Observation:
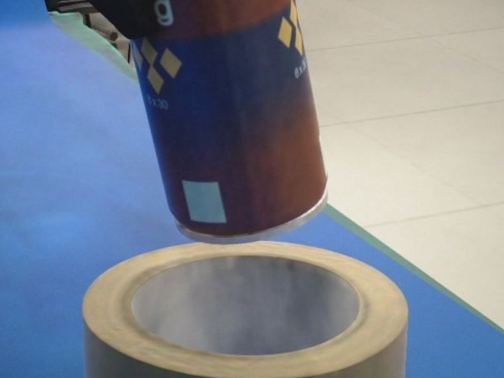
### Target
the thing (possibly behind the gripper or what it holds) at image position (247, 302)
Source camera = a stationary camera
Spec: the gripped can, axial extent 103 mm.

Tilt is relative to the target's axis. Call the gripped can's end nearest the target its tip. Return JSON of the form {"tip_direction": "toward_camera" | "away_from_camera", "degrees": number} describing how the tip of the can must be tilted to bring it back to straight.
{"tip_direction": "toward_camera", "degrees": 4}

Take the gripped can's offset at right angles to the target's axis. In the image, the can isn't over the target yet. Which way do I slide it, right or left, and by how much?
Left, 0.7 mm

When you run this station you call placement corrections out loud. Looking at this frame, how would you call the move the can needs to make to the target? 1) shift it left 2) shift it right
1

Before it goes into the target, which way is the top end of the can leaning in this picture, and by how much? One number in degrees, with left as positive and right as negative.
12°

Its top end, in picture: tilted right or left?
left
